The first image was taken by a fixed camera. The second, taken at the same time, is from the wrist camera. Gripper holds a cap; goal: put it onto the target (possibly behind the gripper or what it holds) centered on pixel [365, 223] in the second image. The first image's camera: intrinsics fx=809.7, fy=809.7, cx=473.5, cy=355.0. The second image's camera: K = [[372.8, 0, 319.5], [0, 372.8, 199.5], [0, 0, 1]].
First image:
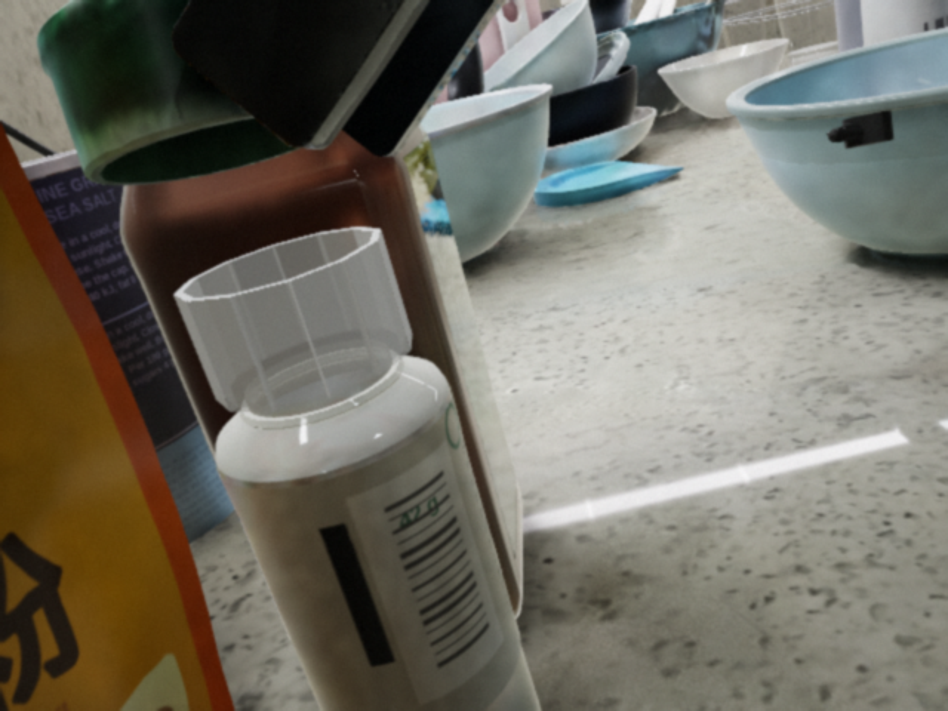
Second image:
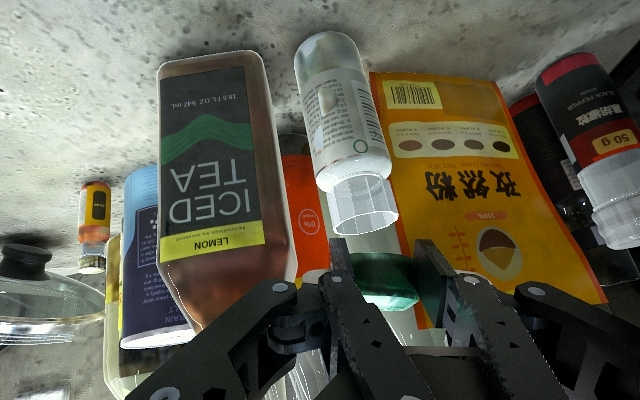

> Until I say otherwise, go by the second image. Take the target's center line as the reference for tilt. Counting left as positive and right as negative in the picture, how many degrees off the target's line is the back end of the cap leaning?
13°

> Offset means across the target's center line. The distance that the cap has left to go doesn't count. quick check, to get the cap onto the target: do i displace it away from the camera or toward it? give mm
toward the camera, 2.7 mm
